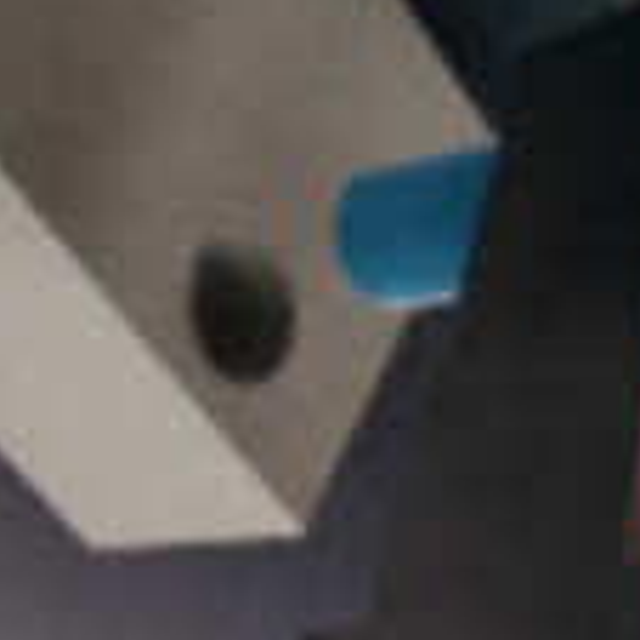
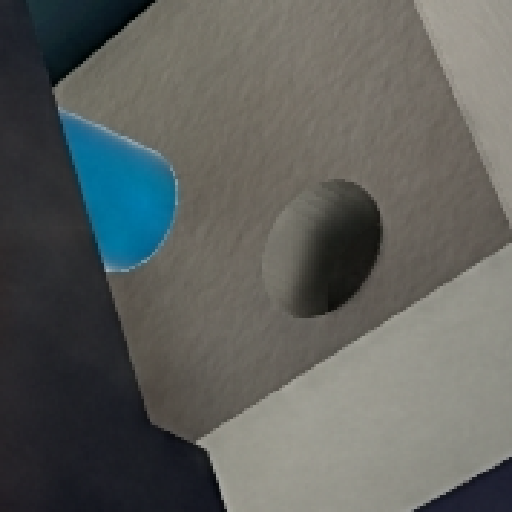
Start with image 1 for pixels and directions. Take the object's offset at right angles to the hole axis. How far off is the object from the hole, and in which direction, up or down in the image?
4 mm up
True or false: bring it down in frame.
True
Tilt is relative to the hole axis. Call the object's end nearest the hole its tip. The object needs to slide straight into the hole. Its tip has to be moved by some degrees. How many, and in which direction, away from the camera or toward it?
4 degrees, toward the camera.
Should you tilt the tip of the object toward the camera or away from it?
toward
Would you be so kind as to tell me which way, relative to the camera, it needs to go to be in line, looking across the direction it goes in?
Away from the camera
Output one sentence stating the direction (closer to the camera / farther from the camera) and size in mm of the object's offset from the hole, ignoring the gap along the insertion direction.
The object is 4 mm closer to the camera.
